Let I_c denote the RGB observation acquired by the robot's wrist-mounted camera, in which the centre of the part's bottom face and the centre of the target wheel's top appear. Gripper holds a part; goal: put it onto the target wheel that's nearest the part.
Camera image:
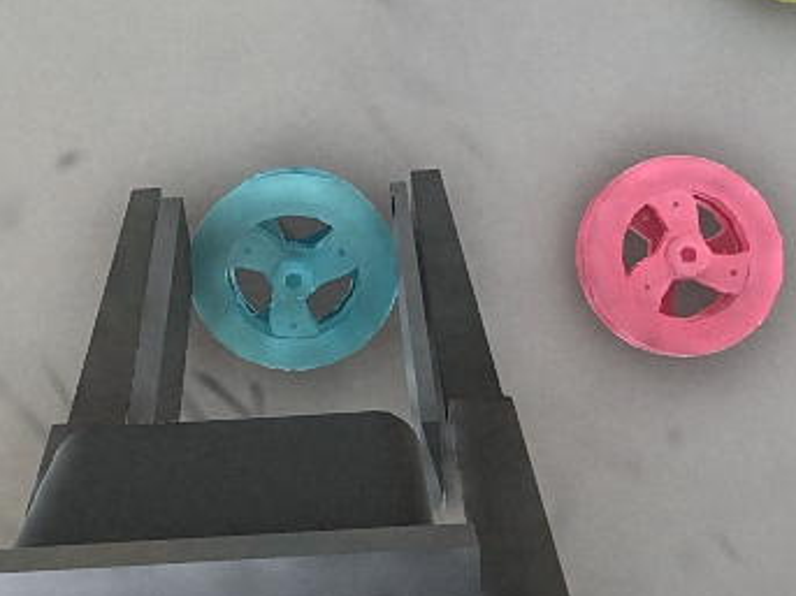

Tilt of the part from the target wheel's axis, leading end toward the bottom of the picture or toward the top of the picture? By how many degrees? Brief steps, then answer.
Leading end at [293, 265]
10 mm back along its center line: [292, 297]
If it were straight, that would be at [292, 267]
The difference has a component of 30.6 px toward the bottom of the picture
At about 7.35 px/mm, that's 30.6 / 7.35 = 4.2 mm
Its rear end leans asin(4.2 / 10) = 25° that way, so its leading end points toward the top of the picture
Answer: 25 degrees up

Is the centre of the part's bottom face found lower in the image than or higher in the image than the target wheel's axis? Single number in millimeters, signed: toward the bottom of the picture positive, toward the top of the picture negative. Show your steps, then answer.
Leading end at [293, 265], target wheel at [294, 268]
Gap along the axis ≈ 5.7 mm
Pushed straight on, it lands at [294, 265]
Its miss has a component of 3.4 px toward the top of the picture
Scale that way ≈ 6.65 px/mm
Offset = 3.4 / 6.65 = 0.5 mm
Answer: -0.5

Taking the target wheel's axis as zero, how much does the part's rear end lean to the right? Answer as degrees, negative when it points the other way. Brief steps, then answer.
Leading end at [293, 265]
10 mm back along its center line: [292, 297]
If it were straight, that would be at [292, 267]
The difference has a component of 0.2 px to the right
At about 7.25 px/mm, that's 0.2 / 7.25 = 0.0 mm
Its rear end leans asin(0.0 / 10) = 0° that way
Answer: 0
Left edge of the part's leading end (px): [191, 265]
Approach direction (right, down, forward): [0.00, 0.14, 0.99]
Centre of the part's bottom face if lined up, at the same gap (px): [294, 269]
